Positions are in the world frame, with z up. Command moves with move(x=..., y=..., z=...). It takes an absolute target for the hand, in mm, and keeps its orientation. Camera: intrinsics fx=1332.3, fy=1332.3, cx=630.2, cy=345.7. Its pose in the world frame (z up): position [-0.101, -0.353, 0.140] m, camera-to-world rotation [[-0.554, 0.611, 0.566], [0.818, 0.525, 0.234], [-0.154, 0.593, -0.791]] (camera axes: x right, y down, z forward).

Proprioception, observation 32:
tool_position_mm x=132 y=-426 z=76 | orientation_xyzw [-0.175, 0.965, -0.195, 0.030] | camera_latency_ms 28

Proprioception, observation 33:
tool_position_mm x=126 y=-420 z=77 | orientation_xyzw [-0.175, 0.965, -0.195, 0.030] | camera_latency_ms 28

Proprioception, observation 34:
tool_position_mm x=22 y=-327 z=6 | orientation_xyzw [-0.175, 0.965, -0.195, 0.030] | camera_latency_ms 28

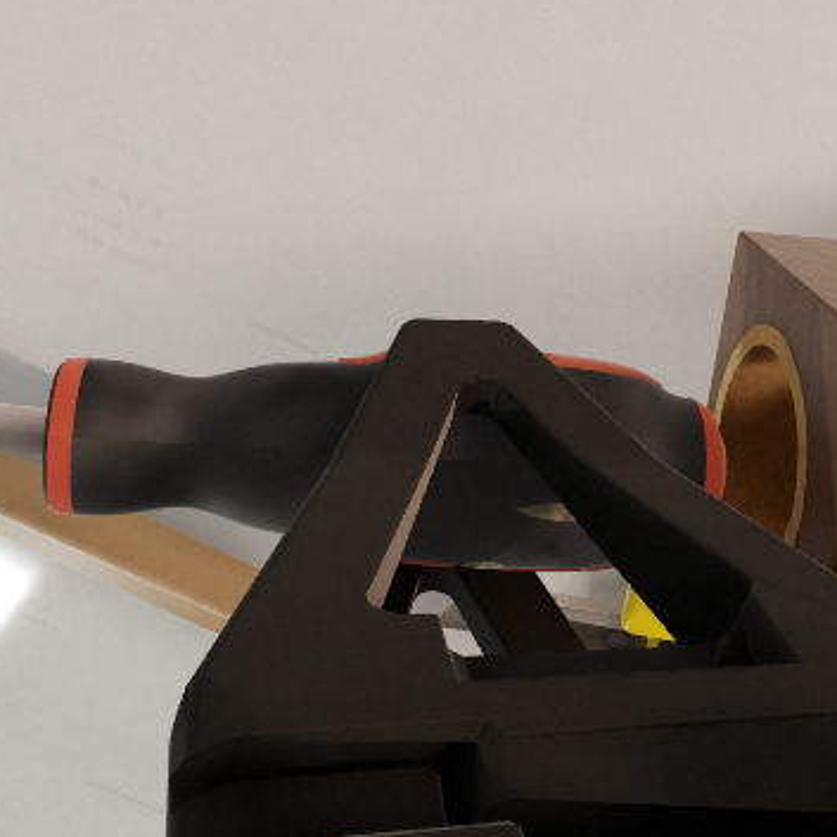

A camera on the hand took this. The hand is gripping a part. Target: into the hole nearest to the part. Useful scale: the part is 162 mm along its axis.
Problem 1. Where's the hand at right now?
x=22 y=-327 z=6

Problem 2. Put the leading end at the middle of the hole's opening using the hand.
move(x=17, y=-324, z=5)
